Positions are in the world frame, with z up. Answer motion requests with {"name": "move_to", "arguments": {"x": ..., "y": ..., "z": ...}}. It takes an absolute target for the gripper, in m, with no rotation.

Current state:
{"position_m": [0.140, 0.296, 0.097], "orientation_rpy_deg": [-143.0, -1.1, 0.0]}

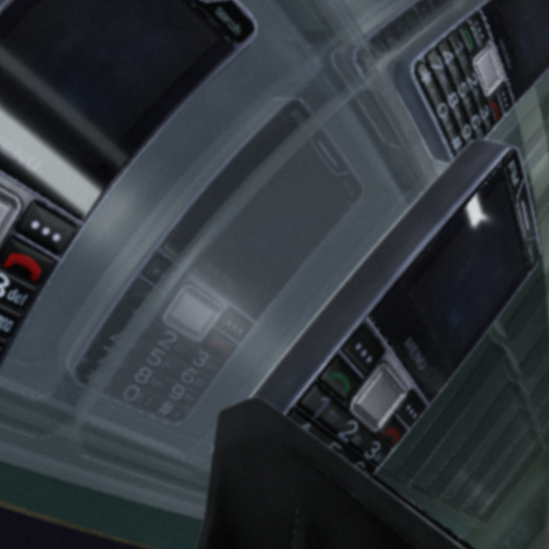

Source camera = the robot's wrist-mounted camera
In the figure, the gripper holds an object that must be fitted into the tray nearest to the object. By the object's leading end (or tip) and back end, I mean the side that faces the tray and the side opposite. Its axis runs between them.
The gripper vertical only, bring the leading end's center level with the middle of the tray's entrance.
{"name": "move_to", "arguments": {"x": 0.140, "y": 0.296, "z": 0.067}}
